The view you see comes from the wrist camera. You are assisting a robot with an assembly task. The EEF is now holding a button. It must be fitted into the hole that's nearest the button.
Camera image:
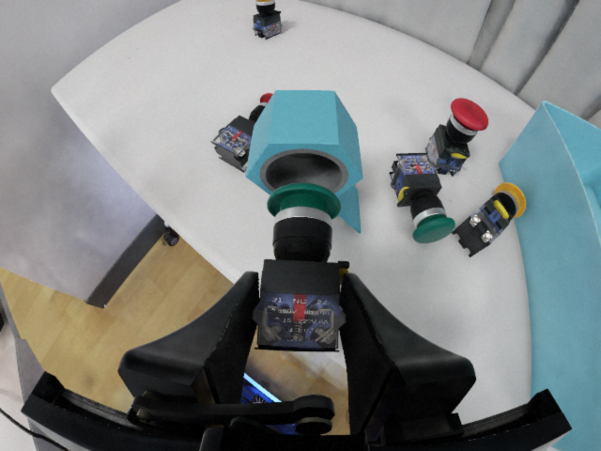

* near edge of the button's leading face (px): [304, 180]
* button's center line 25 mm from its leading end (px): [301, 243]
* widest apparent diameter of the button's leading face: 66 px
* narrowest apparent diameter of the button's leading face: 34 px
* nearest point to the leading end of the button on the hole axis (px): [303, 202]
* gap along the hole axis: 1.63 cm
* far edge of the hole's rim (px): [303, 196]
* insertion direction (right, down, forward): [0.03, -0.91, 0.41]
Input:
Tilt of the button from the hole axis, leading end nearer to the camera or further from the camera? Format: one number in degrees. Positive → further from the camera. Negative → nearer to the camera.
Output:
1
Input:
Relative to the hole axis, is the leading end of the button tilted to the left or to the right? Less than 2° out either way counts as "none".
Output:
none
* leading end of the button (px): [304, 199]
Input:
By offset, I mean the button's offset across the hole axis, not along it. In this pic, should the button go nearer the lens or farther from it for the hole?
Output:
Farther
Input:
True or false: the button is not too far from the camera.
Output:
True
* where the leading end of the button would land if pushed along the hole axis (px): [304, 174]
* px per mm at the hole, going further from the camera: 1.0
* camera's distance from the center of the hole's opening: 15.6 cm
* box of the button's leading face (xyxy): [271, 180, 337, 214]
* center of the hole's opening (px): [303, 177]
